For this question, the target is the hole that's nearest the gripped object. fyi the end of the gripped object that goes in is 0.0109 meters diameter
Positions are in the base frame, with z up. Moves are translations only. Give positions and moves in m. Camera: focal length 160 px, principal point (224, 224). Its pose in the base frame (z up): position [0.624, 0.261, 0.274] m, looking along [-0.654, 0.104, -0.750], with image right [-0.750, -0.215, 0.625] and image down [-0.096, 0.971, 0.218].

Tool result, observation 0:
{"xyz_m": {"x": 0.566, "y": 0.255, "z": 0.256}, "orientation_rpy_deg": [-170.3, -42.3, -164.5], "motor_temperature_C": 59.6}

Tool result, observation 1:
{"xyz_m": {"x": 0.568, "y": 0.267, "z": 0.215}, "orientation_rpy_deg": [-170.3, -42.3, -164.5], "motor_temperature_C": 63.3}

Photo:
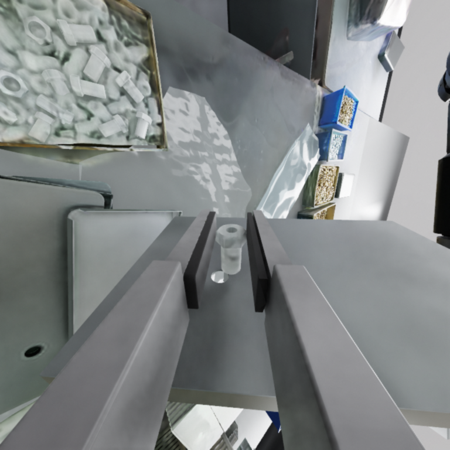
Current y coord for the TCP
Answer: 0.267 m
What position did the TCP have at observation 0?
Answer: {"x": 0.566, "y": 0.255, "z": 0.256}
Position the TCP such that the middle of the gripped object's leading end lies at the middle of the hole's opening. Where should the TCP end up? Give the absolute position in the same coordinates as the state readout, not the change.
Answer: {"x": 0.566, "y": 0.277, "z": 0.205}
